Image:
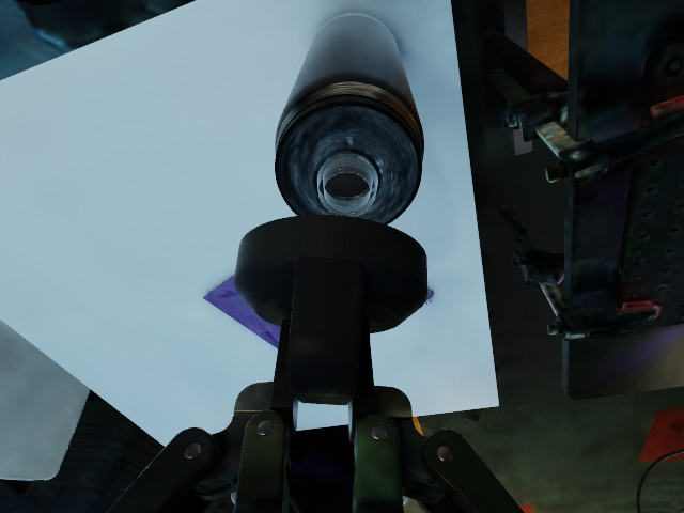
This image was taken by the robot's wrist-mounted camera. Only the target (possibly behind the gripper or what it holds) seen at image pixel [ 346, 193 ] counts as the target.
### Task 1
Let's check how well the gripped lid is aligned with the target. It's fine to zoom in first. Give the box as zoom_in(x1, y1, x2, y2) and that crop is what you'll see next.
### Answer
zoom_in(170, 110, 530, 470)
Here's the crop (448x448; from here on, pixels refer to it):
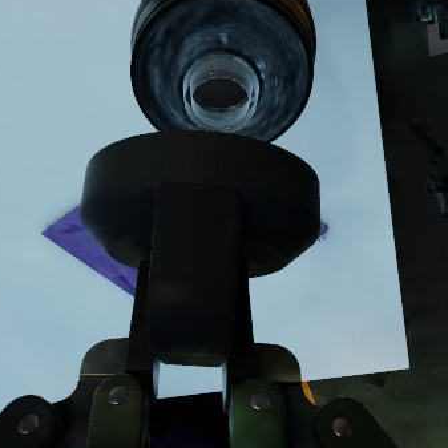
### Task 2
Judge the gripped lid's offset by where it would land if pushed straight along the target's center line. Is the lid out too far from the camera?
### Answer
Yes
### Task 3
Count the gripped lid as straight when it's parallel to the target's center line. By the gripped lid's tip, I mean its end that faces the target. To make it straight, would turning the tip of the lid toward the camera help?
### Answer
No
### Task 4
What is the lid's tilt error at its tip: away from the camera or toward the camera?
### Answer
The tip is off by 25.7° toward the camera.
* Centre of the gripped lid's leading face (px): (202, 187)
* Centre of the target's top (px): (220, 104)
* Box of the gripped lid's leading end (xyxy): [86, 129, 319, 226]
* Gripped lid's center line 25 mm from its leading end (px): (197, 262)
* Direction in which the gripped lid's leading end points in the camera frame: [0.05, -0.91, 0.41]
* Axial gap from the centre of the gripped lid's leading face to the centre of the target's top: 44.0 mm
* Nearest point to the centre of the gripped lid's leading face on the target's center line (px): (216, 174)
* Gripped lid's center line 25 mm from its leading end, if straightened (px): (198, 243)
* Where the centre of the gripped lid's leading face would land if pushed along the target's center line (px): (208, 116)
